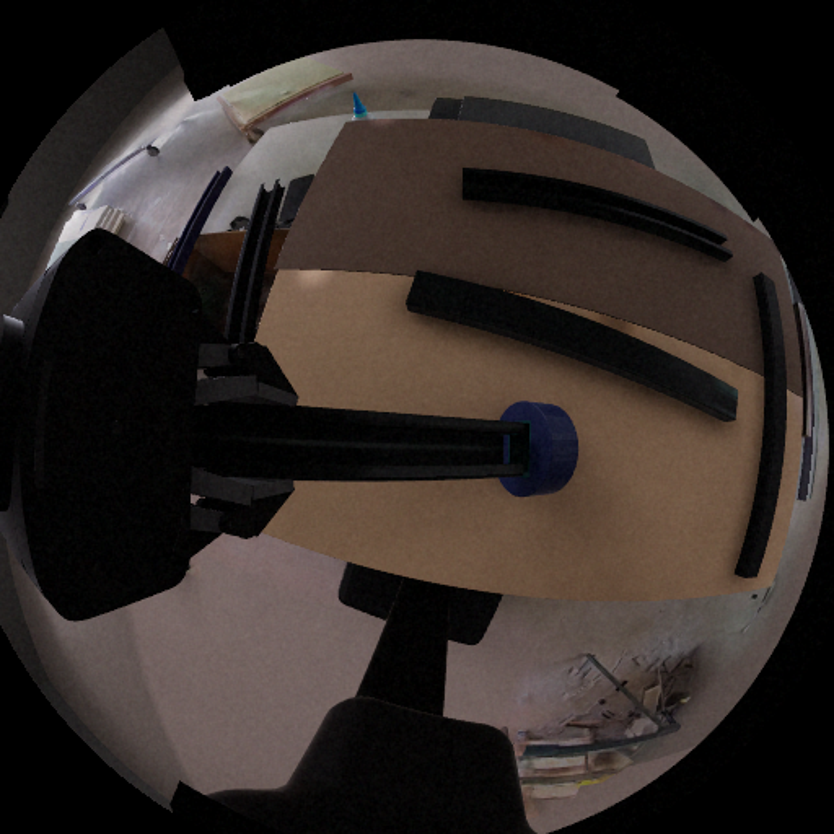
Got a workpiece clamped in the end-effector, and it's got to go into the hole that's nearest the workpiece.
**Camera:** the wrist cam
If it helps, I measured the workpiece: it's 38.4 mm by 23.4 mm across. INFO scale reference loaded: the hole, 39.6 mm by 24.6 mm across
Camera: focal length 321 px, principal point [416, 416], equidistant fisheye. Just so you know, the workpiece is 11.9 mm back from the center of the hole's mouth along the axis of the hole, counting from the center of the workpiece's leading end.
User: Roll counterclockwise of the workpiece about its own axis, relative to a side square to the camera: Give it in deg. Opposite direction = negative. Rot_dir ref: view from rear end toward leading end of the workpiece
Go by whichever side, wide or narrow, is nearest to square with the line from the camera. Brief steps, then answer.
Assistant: Across its leading end, its midline runs from [512, 475] to [512, 423]
Square to the camera, that would run from [512, 475] to [513, 423]
So it's rolled about 1° counterclockwise
Answer: +1
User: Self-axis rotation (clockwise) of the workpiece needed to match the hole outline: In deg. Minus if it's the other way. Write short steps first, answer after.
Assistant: Across its leading end, its midline runs from [512, 475] to [512, 423]
Matched to the hole, that would run from [511, 475] to [513, 423]
So it's rolled about 2° counterclockwise
Answer: +2
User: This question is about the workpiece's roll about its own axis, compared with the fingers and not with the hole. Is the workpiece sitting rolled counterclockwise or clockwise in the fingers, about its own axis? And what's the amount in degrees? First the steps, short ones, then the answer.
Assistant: Across its leading end, its midline runs from [512, 475] to [512, 423]
Square in the fingers, that would run from [512, 475] to [513, 423]
So it's rolled about 0°
Answer: 0°
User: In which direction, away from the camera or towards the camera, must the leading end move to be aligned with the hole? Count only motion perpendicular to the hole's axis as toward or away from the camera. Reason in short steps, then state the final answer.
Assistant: Leading end at [512, 449], hole at [518, 449]
Gap along the axis ≈ 11.9 mm
Pushed straight in, it lands at [525, 449]
Its miss has a component of 6.2 px towards the camera
Scale that way ≈ 0.82 px/mm
Offset = 6.2 / 0.82 = 7.6 mm
Answer: Away
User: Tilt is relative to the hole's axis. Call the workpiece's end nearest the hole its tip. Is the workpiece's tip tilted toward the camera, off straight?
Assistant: No.
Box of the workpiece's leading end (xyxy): [502, 422, 523, 476]
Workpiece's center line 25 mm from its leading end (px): [486, 449]
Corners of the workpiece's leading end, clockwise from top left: [502, 424], [523, 422], [523, 476], [502, 474]
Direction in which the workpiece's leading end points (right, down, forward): [0.91, 0.06, 0.42]
